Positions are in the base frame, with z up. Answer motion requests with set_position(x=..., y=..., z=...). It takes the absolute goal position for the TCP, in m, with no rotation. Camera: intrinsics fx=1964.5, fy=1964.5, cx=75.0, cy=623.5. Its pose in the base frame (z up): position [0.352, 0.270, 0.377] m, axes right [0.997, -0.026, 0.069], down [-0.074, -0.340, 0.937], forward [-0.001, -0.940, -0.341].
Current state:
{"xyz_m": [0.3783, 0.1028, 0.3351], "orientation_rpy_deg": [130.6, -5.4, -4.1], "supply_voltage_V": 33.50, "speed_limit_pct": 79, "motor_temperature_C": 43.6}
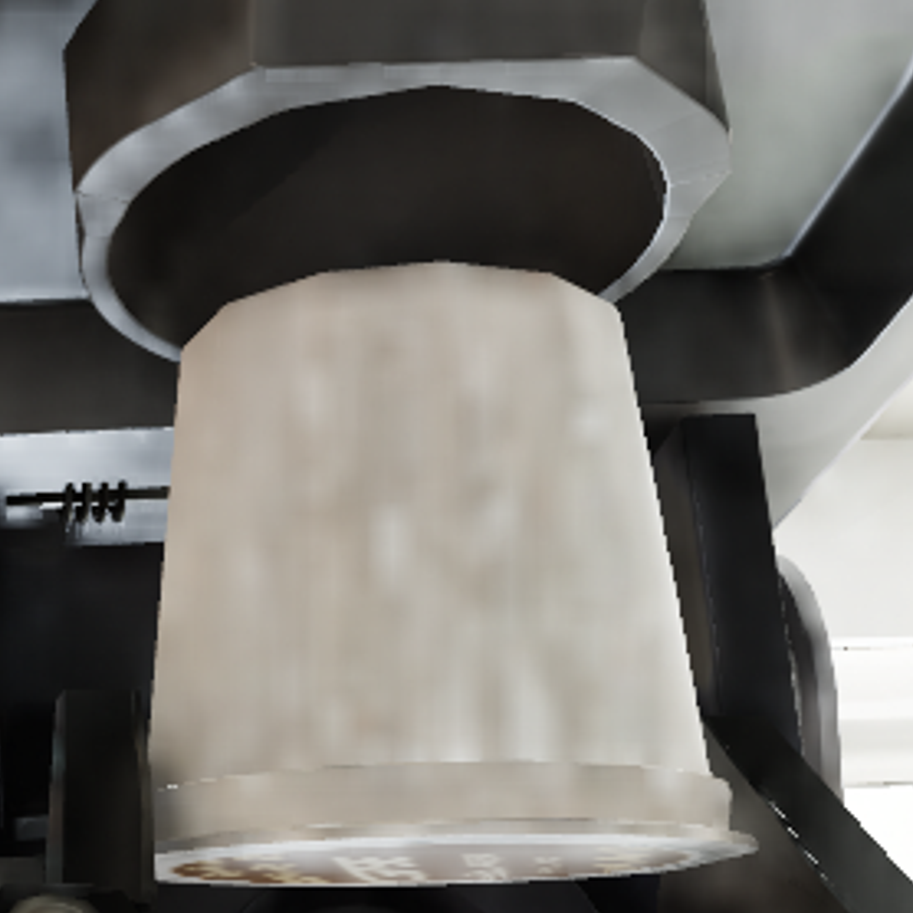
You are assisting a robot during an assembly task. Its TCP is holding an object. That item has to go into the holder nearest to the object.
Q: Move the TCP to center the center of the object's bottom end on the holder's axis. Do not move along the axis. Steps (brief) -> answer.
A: Now at [0.3783, 0.1028, 0.3351]
Move by [-0.0012, 0.0043, 0.0000]
x: 0.3783 - 0.0012 = 0.3771
y: 0.1028 + 0.0043 = 0.1071
z: 0.3351 + 0.0000 = 0.3351
Final answer: set_position(x=0.3771, y=0.1071, z=0.3351)
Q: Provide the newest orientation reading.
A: [130.6, -5.4, -4.1]
